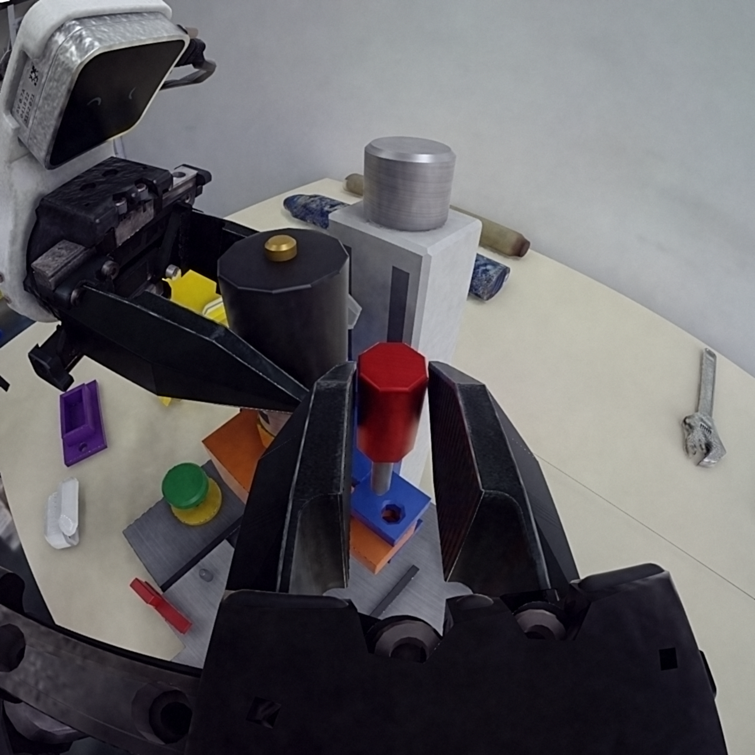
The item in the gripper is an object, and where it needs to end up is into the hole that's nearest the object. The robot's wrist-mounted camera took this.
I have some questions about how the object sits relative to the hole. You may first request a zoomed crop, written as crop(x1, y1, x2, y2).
crop(310, 450, 430, 570)
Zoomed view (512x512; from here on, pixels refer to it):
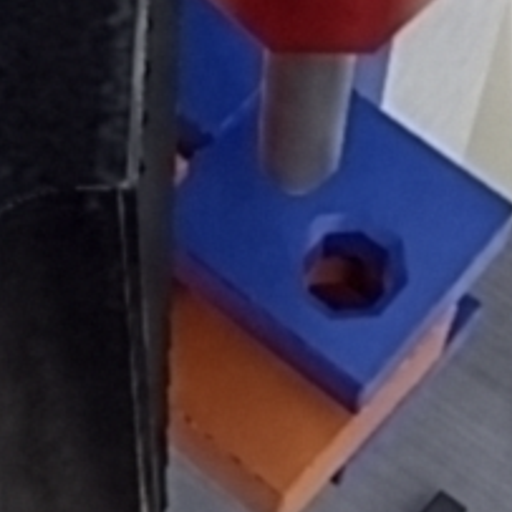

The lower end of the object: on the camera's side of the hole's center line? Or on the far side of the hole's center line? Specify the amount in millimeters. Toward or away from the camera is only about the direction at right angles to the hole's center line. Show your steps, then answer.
Lower end at (295, 180), hole at (348, 265)
Gap along the axis ≈ 9.9 mm
Pushed straight in, it lands at (290, 231)
Its miss has a component of 26.1 px away from the camera
Scale that way ≈ 10.63 px/mm
Offset = 26.1 / 10.63 = 2.5 mm
Answer: 2.5 mm to the far side

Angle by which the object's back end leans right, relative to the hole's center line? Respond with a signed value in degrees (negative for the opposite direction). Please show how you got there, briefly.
Lower end at (295, 180)
20 mm back along its center line: (308, 59)
If it were straight, that would be at (307, 56)
The difference has a component of 1.2 px right
At about 14.31 px/mm, that's 1.2 / 14.31 = 0.1 mm
Its back end leans asin(0.1 / 20) = 0° that way
Answer: 0

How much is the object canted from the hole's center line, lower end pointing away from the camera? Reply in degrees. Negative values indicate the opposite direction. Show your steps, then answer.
If it were straight, the object would be seen about 26° from end-on
It's seen about 25° from end-on
Its back end leans 26 - 25 = 1° towards the camera, so its lower end points away from the camera
Answer: 1
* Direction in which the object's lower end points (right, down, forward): [-0.04, 0.67, 0.74]
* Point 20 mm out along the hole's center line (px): (367, 160)
